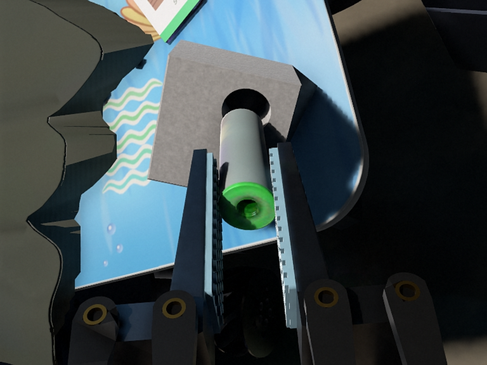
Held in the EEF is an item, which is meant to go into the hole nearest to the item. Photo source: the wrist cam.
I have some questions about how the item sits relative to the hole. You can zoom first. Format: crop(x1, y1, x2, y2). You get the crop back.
crop(200, 70, 350, 220)
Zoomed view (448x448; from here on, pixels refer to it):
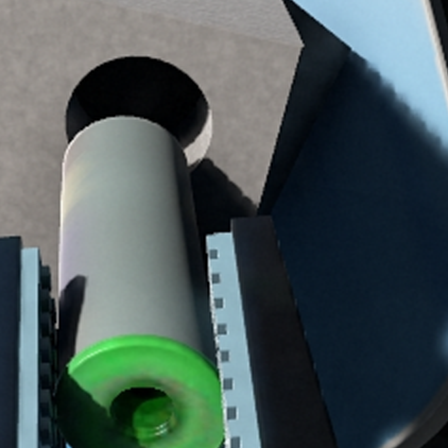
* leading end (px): (125, 165)
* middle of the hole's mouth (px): (138, 124)
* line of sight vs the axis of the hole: 15°
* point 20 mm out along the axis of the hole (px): (139, 160)
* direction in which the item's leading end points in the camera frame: [-0.02, -0.51, 0.86]
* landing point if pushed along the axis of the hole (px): (125, 159)
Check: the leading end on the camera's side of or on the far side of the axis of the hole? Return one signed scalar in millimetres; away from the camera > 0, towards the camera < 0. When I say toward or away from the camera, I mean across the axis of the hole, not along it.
5.5
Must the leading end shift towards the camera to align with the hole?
yes
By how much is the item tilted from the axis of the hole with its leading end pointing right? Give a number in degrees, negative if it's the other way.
-1
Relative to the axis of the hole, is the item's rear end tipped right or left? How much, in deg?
1° right
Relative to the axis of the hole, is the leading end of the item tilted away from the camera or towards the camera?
towards
